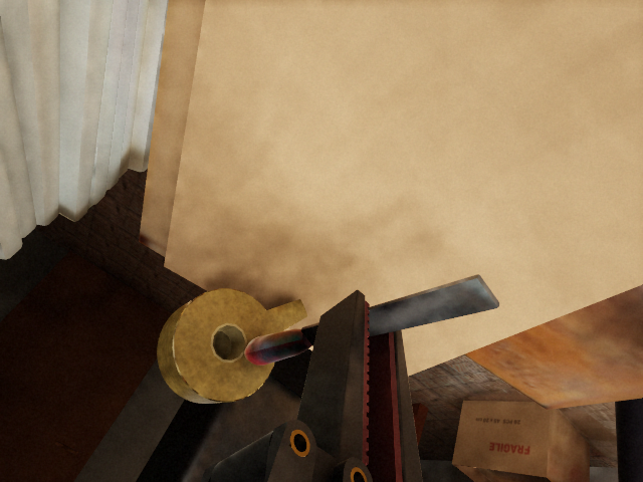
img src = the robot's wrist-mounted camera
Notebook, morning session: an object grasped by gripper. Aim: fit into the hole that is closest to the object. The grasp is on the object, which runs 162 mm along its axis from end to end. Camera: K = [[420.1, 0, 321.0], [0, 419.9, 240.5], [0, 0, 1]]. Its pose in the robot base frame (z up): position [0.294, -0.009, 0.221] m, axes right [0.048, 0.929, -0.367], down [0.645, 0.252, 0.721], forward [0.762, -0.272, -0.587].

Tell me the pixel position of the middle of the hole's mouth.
(229, 342)
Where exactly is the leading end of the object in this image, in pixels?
(251, 353)
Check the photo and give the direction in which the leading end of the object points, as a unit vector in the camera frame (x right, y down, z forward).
[-0.59, 0.32, 0.74]
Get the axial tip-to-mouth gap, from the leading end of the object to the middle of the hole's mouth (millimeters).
1.1 mm
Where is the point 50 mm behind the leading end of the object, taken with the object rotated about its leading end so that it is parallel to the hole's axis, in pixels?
(295, 342)
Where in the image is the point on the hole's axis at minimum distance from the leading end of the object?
(229, 342)
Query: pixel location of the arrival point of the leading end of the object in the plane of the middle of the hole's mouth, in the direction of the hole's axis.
(250, 353)
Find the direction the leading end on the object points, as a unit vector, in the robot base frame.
[0.74, -0.67, 0.02]
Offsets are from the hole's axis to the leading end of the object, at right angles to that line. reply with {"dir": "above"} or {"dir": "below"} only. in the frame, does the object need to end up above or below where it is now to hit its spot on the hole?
{"dir": "above"}
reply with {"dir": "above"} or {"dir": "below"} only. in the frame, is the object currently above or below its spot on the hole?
{"dir": "below"}
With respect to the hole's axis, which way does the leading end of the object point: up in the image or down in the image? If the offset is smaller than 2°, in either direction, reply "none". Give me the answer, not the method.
none
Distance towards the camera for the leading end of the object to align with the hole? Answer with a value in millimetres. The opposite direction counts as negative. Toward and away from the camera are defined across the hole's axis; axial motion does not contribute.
+12.1
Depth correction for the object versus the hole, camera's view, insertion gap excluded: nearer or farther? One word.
nearer
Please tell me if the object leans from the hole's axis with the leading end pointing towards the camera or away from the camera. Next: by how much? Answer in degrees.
Towards, 1°
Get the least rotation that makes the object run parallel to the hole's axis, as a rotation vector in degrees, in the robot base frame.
[1, 1, 0]
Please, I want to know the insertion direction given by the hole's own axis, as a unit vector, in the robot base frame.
[0.75, -0.66, 0.00]
